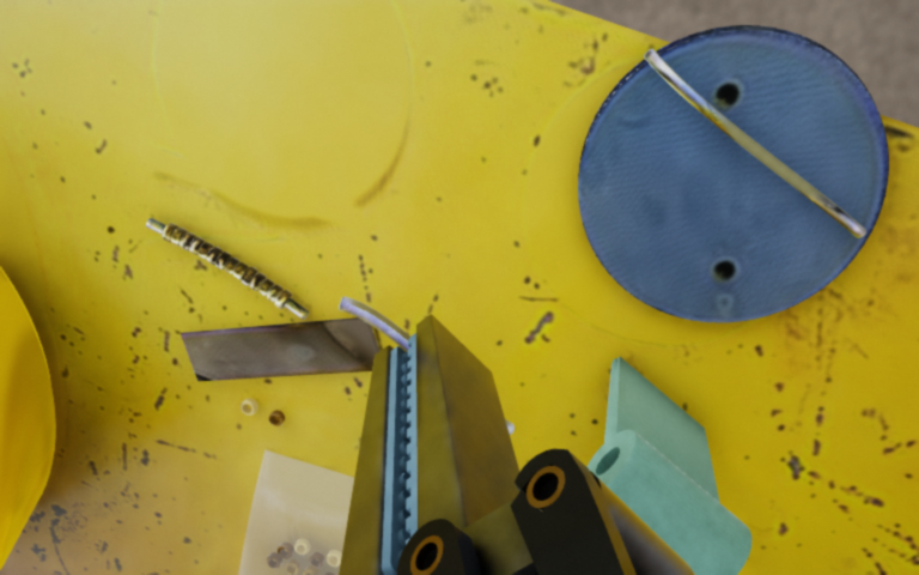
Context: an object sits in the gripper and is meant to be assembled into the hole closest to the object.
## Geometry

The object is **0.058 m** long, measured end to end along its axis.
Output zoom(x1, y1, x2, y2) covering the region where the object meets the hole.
zoom(470, 380, 630, 540)
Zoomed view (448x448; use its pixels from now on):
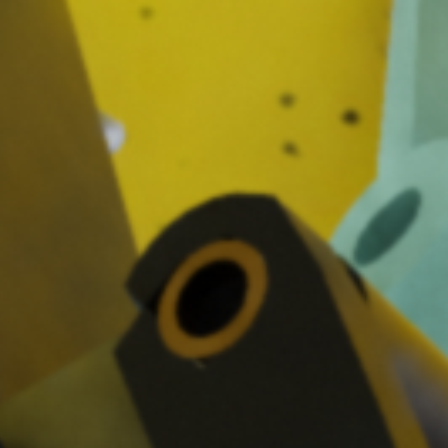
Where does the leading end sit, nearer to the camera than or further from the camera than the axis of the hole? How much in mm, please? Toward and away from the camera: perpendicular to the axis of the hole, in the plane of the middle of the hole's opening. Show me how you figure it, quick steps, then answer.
Leading end at (115,142), hole at (386,227)
Gap along the axis ≈ 25.0 mm
Pushed straight in, it lands at (320,311)
Its miss has a component of 0.8 px nearer to the camera
Scale that way ≈ 4.14 px/mm
Offset = 0.8 / 4.14 = 0.2 mm
Final answer: Nearer, 0.2 mm
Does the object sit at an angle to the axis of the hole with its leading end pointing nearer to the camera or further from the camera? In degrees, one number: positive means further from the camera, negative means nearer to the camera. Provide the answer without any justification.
23
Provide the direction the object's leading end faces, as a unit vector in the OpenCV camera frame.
[0.67, 0.61, 0.43]
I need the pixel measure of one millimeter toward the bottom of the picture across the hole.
10.7
